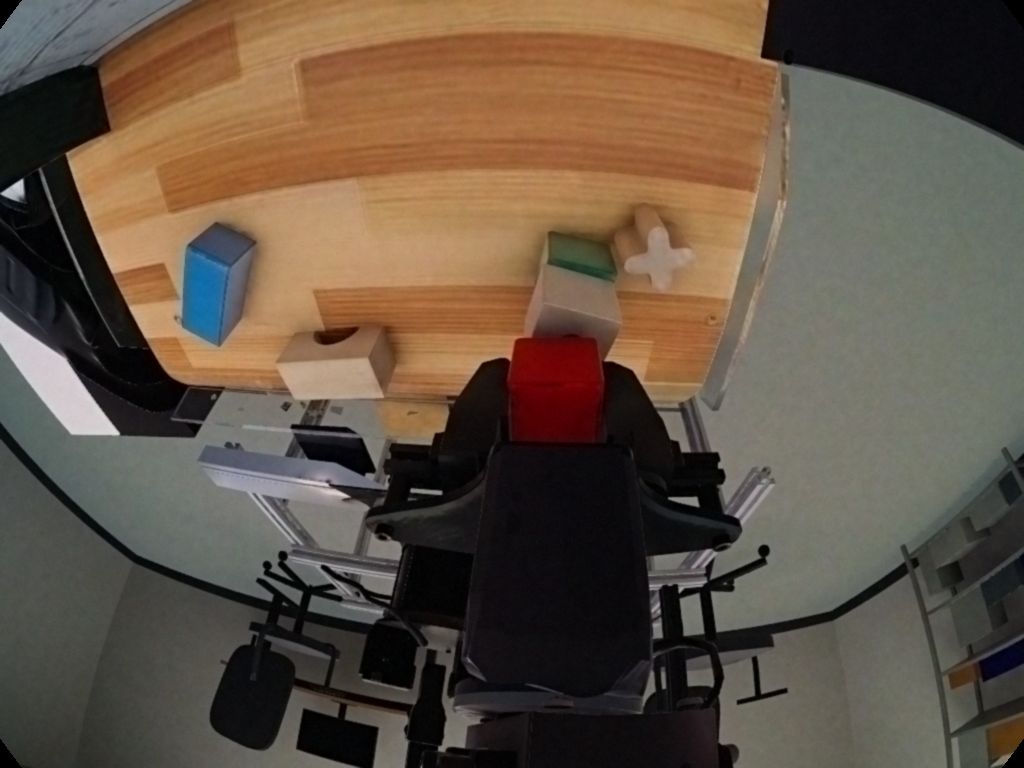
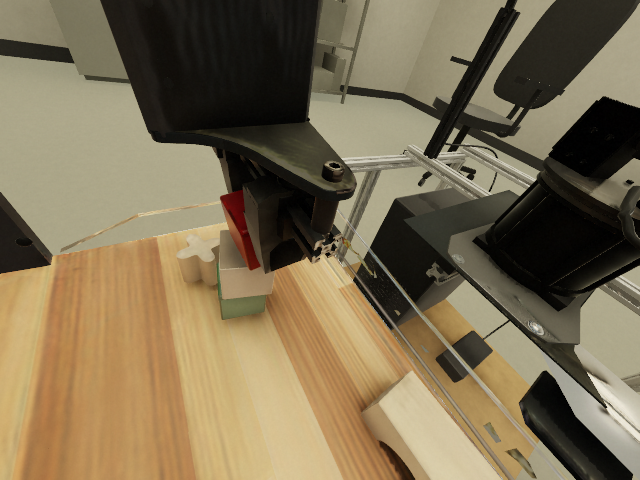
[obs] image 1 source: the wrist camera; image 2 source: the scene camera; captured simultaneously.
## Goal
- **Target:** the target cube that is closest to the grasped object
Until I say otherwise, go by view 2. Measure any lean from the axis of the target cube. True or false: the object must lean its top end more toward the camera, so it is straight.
False
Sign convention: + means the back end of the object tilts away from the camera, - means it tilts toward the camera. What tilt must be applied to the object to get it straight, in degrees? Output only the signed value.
+4
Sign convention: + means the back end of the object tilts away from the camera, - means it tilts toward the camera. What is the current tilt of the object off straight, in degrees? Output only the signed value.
-4
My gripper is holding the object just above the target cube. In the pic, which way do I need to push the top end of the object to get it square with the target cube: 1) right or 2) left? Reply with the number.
1
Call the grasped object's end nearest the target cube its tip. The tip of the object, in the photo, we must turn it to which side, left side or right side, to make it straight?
left
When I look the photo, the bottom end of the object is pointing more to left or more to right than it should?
right
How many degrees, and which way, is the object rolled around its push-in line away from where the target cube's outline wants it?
17° counterclockwise.
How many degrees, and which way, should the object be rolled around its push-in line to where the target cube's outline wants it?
17° clockwise.
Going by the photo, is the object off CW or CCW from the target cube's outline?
It's off 17° CCW.
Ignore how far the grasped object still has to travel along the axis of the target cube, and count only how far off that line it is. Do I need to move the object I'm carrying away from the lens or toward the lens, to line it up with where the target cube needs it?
I need to move it away from the lens.
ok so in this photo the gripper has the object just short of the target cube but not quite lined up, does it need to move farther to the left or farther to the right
farther to the left
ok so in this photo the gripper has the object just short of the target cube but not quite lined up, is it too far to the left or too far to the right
too far to the right
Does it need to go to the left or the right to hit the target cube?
left
